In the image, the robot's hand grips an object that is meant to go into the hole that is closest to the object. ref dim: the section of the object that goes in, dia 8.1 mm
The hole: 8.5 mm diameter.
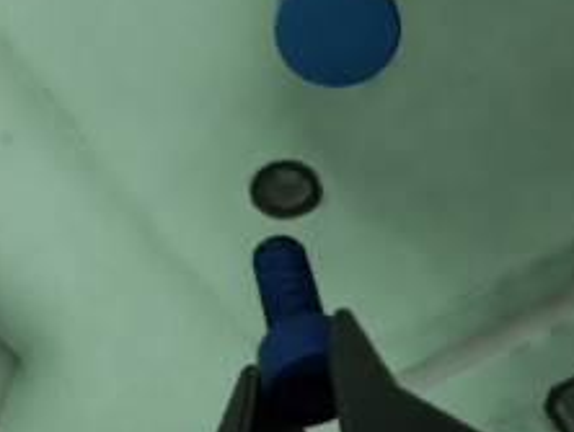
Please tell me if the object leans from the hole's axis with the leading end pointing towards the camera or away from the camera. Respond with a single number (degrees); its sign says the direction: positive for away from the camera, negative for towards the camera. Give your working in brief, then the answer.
Leading end at [278, 256]
20 mm back along its center line: [303, 348]
If it were straight, that would be at [278, 346]
The difference has a component of 3.6 px away from the camera
At about 5.94 px/mm, that's 3.6 / 5.94 = 0.6 mm
Its back end leans asin(0.6 / 20) = 2° that way, so its leading end points towards the camera
Answer: -2
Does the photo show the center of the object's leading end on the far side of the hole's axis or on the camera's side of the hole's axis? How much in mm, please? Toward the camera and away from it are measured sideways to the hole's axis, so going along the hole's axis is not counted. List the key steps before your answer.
Leading end at [278, 256], hole at [286, 190]
Gap along the axis ≈ 29.2 mm
Pushed straight in, it lands at [279, 156]
Its miss has a component of 33.9 px towards the camera
Scale that way ≈ 4.84 px/mm
Offset = 33.9 / 4.84 = 7.0 mm
Answer: camera's side, 7.0 mm
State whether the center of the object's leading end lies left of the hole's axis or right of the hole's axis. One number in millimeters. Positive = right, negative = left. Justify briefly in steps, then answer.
Leading end at [278, 256], hole at [286, 190]
Gap along the axis ≈ 29.2 mm
Pushed straight in, it lands at [279, 156]
Its miss has a component of 6.4 px left
Scale that way ≈ 5.64 px/mm
Offset = 6.4 / 5.64 = 1.1 mm
Answer: -1.1
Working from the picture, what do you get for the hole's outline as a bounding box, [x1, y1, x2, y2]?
[262, 169, 310, 210]
